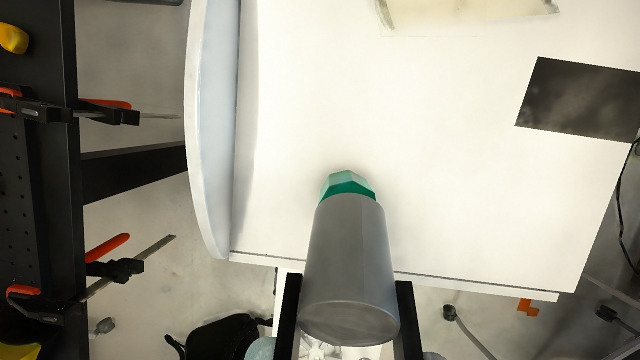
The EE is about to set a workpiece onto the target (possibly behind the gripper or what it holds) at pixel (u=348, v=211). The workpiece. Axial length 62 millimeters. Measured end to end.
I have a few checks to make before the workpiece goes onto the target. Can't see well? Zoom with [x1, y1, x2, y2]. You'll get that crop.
[270, 130, 500, 360]
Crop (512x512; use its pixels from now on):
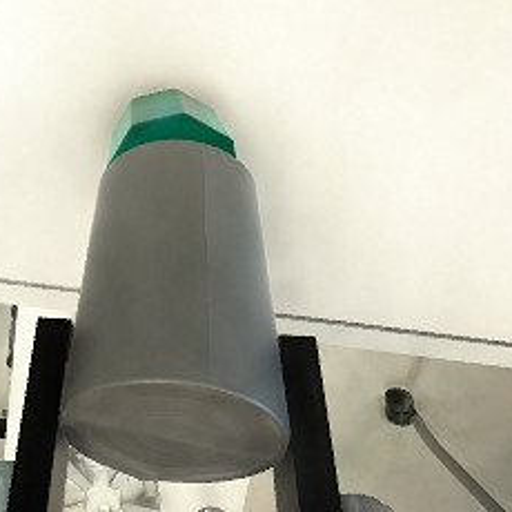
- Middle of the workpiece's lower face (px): (176, 196)
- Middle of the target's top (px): (174, 180)
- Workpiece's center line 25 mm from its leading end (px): (175, 274)
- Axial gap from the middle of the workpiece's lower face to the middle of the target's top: 13.0 mm
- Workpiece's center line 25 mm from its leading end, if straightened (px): (184, 237)
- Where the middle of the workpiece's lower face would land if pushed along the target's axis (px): (173, 180)
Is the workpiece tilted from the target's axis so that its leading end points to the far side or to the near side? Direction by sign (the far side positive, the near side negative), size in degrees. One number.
-24
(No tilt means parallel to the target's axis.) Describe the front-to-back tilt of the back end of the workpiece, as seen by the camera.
Leaning away from the camera
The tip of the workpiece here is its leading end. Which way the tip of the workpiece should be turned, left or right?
It should be turned to the left.
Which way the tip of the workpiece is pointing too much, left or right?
It points too much to the right.
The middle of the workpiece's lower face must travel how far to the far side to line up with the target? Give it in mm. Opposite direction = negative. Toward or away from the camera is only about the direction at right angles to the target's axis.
+0.1
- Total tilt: 26°
